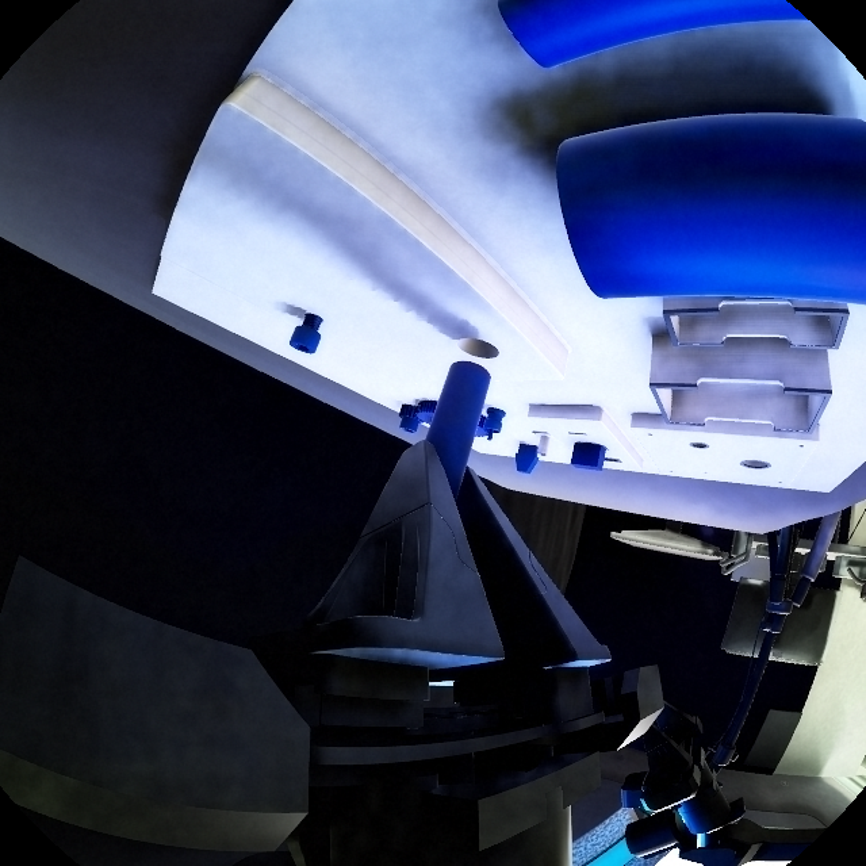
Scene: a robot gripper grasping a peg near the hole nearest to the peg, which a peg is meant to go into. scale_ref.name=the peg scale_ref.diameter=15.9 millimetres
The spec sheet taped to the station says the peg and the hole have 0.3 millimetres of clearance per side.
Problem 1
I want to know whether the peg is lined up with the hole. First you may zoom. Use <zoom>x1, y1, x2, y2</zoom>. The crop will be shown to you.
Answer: <zoom>310, 240, 570, 500</zoom>
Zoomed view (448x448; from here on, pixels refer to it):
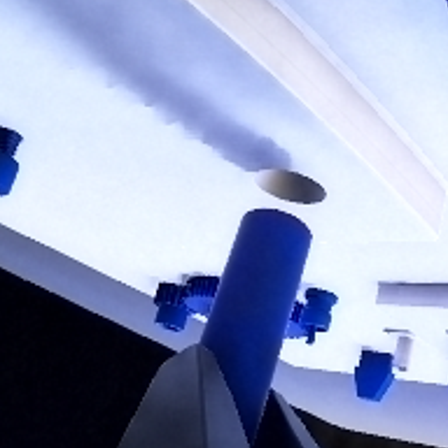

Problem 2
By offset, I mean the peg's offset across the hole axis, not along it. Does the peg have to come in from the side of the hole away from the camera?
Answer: No

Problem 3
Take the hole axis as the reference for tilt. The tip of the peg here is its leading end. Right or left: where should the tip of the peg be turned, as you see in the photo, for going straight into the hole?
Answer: left

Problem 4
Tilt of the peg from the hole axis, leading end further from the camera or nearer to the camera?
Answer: Further

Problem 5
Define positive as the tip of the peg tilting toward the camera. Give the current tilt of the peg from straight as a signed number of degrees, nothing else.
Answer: -11

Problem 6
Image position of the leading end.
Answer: (277, 228)

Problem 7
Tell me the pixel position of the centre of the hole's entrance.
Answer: (289, 187)

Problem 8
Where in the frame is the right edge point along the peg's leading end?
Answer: (312, 239)

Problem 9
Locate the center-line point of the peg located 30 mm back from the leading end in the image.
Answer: (237, 354)

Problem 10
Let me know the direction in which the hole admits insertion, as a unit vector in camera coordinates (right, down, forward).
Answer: [0.27, -0.95, 0.18]

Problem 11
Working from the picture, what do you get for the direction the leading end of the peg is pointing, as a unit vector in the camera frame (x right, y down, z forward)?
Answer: [0.29, -0.89, 0.36]

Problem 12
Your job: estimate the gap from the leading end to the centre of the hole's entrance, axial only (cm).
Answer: 1.26 cm

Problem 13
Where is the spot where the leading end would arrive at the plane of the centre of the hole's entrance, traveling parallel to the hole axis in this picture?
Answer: (290, 177)
